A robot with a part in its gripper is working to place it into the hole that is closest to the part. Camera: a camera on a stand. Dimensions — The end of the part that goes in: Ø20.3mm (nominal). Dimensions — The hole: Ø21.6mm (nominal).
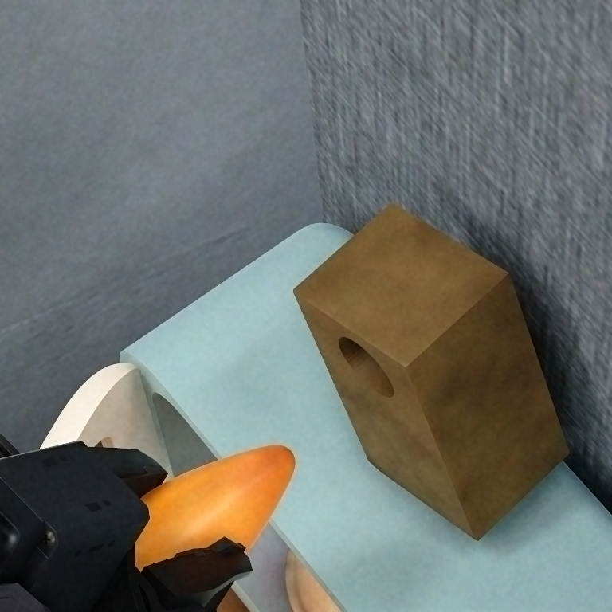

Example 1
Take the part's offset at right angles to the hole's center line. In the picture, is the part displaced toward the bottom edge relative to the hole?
Yes
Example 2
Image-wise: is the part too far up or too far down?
Too far down
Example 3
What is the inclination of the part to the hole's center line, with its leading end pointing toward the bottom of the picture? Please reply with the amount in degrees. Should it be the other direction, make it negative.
3
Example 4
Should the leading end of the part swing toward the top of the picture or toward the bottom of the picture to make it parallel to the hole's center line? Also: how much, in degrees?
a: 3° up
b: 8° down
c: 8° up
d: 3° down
a
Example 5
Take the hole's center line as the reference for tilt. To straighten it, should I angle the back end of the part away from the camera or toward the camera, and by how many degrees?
Toward the camera, 3 degrees
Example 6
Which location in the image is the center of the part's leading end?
[291, 451]
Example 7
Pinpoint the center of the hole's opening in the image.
[366, 367]
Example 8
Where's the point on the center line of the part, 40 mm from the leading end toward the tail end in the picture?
[177, 545]
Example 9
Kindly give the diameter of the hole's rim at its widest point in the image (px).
79 px
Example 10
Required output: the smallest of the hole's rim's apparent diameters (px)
23 px
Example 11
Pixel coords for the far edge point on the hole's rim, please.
[357, 375]
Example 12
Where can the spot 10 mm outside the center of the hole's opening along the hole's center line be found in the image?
[340, 391]
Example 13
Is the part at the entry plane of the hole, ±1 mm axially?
no
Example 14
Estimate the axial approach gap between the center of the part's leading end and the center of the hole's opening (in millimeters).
31 mm
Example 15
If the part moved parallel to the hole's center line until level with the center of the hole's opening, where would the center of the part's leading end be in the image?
[373, 377]
